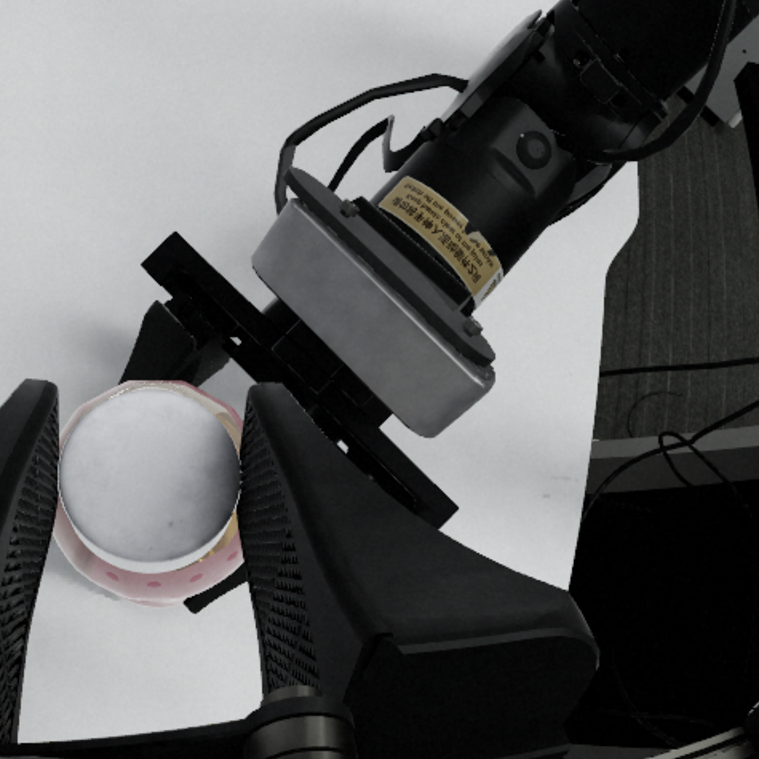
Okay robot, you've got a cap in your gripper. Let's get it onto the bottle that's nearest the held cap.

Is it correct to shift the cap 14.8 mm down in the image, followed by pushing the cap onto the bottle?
No. That move goes the wrong way. Swing the cap's top 5.0° down in the image, pivoting on its leading end. Shift the cap 14.8 mm up in the image. Then push it straight on.
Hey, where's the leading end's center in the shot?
[149, 490]
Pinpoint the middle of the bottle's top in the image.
[151, 438]
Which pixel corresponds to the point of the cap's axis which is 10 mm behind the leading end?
[149, 475]
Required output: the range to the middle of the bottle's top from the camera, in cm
16.2 cm
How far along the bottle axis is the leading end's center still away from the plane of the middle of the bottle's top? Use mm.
Unclear from nearly end-on: probably 18 to 35 mm. A side view would help.
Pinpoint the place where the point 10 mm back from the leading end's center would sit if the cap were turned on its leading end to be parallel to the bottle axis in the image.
[148, 480]
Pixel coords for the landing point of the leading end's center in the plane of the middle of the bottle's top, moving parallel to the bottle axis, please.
[151, 507]
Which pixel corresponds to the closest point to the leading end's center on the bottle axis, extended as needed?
[149, 411]
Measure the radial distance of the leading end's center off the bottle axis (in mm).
14.8
